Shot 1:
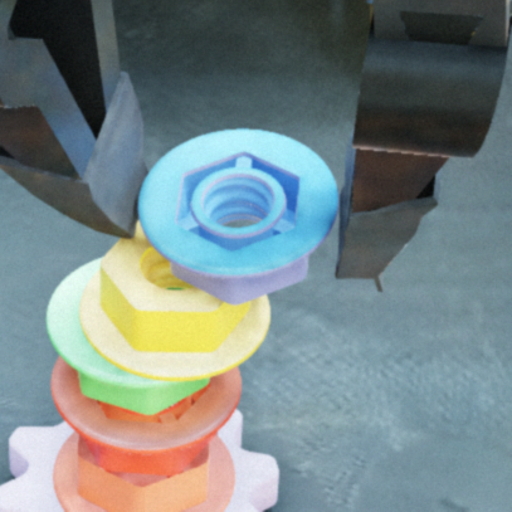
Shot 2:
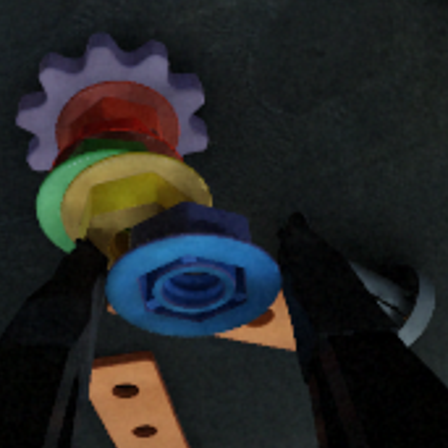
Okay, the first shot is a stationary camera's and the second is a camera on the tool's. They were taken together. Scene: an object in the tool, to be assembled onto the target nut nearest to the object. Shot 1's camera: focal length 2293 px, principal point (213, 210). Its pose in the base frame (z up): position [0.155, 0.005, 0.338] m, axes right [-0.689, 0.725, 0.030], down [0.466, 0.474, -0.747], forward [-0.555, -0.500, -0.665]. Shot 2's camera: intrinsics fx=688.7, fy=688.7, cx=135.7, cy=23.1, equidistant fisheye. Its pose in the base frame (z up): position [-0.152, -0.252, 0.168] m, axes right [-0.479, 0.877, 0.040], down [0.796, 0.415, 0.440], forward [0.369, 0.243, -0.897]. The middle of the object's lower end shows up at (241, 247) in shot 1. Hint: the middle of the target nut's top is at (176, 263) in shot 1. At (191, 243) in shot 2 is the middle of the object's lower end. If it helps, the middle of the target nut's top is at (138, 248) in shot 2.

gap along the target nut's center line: 3 mm
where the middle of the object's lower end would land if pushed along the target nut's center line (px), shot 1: (240, 260)
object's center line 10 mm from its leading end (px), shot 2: (193, 282)
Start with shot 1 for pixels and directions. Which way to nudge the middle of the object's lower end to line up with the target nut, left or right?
left
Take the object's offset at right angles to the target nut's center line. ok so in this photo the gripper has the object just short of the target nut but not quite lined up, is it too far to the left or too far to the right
too far to the right
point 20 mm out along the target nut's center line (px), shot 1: (178, 178)
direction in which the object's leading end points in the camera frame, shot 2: [0.02, -0.54, 0.84]
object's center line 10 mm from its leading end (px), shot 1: (238, 208)
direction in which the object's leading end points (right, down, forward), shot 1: [0.06, 0.68, 0.73]
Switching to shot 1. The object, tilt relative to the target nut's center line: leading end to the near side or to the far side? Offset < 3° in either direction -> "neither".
far side
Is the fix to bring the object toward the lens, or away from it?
Toward the lens, 1 mm.
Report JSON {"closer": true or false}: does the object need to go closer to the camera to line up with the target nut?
{"closer": true}
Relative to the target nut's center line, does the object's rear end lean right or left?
left
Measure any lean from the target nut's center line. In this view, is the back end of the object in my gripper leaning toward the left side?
Yes
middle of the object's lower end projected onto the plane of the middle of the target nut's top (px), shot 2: (190, 233)
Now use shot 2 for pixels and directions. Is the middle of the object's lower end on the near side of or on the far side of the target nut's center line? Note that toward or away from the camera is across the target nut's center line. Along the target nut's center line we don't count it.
near side
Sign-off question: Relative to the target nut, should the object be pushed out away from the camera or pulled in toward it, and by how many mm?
Out away from the camera, 3 mm
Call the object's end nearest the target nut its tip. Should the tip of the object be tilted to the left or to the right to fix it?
The tip should be tilted to the left.
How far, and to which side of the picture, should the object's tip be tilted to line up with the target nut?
4° to the left
